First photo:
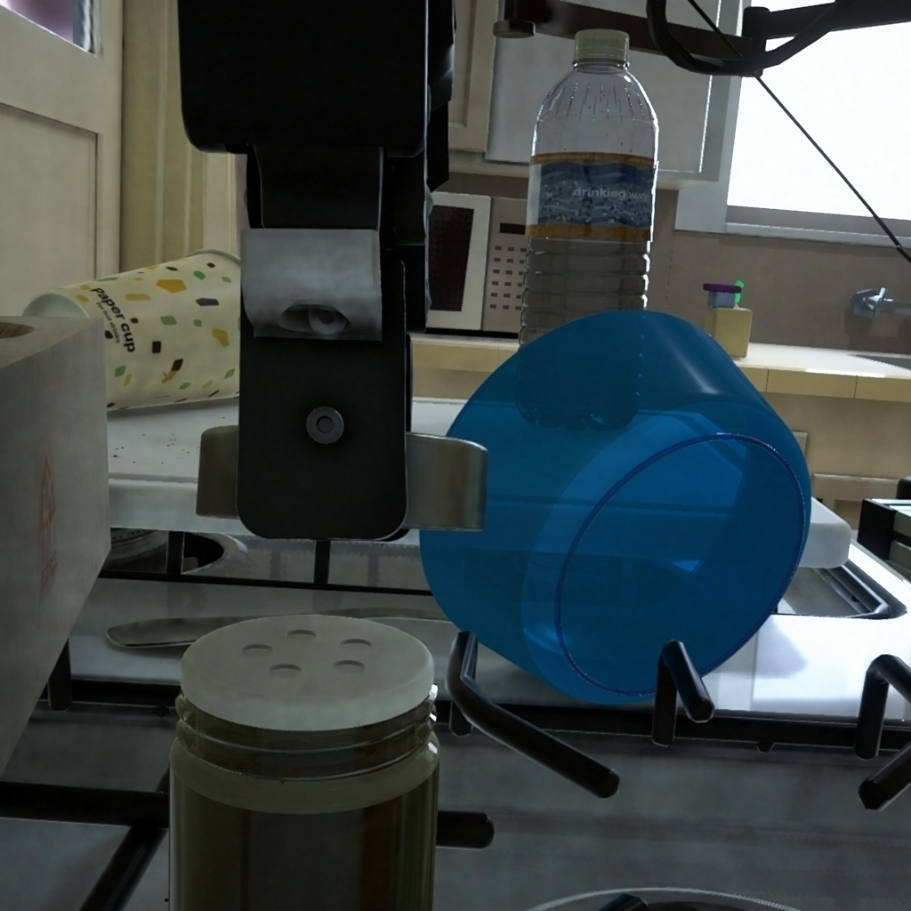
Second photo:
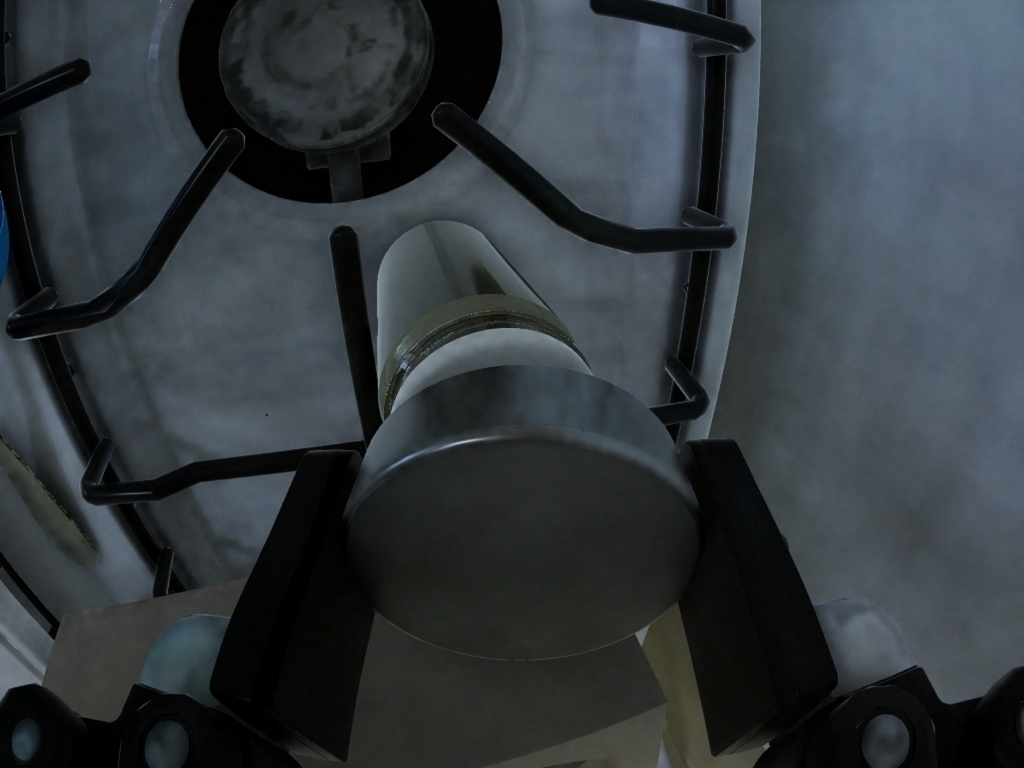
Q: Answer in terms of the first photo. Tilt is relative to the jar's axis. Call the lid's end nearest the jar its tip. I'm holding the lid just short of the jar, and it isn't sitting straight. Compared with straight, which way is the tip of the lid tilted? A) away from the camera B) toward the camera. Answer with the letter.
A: B
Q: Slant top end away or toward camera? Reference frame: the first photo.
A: toward
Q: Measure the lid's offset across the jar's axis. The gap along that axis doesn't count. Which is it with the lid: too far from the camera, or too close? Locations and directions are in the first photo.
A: Too far from the camera, 2 mm.
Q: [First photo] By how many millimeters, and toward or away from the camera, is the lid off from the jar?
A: 2 mm away from the camera.
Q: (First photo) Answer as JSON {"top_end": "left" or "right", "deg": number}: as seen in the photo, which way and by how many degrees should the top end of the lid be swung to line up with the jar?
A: {"top_end": "left", "deg": 2}
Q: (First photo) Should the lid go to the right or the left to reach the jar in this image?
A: The left
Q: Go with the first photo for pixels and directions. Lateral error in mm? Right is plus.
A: 4 mm
